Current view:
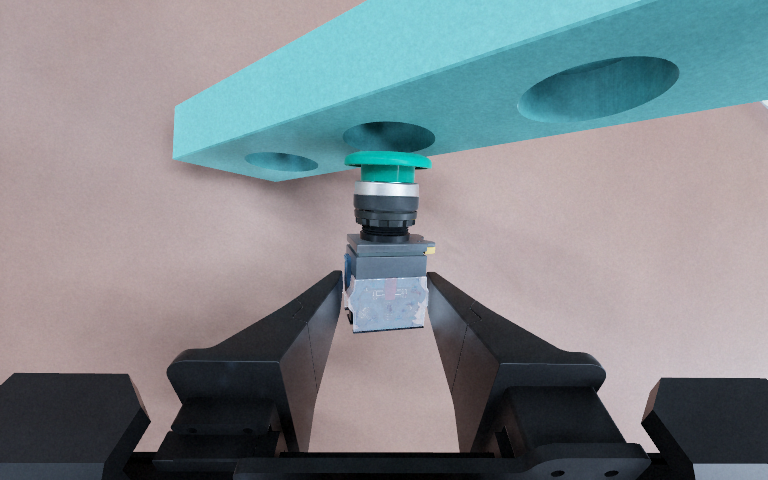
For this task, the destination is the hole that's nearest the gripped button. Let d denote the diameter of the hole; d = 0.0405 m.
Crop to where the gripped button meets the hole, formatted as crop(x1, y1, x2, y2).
crop(270, 80, 570, 380)
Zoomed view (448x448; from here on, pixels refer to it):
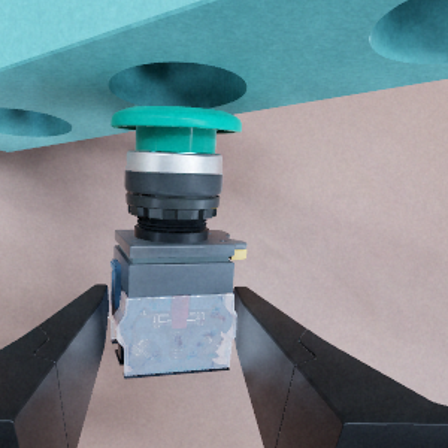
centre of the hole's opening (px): [177, 89]
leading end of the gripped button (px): [176, 108]
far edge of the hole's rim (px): [177, 110]
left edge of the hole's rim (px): [108, 87]
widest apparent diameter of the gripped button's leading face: 111 px
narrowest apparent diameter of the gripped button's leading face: 11 px
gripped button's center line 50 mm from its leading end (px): [170, 271]
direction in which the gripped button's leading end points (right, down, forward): [0.04, -0.98, -0.17]
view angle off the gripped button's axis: 85°
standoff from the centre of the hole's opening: 5.2 mm
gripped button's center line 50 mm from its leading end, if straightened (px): [172, 276]
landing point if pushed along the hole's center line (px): [177, 91]
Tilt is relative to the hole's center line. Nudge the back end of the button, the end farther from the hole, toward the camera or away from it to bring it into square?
Toward the camera
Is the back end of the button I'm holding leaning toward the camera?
No.
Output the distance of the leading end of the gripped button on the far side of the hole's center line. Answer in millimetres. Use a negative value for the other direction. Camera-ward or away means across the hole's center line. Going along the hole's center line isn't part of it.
1.7
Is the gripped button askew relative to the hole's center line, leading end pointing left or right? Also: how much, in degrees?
right, 1°
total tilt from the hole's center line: 12°
